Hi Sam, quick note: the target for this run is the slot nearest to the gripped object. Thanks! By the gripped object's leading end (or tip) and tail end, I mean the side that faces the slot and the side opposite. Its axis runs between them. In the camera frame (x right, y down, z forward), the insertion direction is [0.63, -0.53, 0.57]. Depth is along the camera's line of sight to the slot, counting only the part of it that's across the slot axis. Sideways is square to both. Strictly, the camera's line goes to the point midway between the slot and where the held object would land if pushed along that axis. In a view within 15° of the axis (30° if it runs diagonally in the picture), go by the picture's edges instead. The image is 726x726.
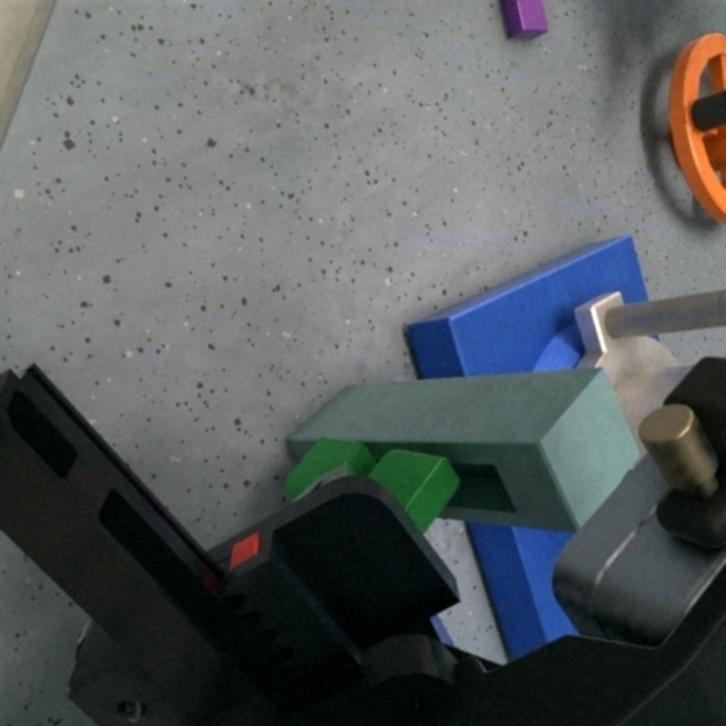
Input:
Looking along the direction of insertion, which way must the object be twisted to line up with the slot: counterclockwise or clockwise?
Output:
counterclockwise
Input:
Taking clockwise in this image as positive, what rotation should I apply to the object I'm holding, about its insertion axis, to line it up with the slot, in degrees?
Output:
-5.5°
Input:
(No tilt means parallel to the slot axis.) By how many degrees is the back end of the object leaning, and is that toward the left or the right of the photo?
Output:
5.9°, toward the right.
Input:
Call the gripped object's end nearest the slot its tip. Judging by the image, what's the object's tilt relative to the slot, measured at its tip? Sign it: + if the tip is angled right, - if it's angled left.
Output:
-5.9°
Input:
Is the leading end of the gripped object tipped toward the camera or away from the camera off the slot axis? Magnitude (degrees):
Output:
toward, 7.3°
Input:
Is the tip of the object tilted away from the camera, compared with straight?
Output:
No
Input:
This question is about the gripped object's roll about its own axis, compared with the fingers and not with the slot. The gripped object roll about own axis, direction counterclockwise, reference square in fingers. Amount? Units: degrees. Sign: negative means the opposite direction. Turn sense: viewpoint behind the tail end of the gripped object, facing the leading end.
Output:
-6.0
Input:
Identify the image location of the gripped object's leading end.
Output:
(388, 456)
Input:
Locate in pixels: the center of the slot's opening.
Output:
(429, 484)
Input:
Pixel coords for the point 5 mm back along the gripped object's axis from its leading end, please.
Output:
(377, 470)
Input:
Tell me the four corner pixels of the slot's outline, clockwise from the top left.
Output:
(355, 459), (494, 464), (518, 513), (377, 499)
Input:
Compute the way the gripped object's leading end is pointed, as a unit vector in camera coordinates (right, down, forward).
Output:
[0.59, -0.66, 0.47]
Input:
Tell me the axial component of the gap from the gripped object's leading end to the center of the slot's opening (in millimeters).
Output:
2.4 mm
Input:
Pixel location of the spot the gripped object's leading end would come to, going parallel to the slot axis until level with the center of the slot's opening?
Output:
(393, 451)
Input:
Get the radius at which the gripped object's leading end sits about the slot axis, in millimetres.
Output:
12.9 mm
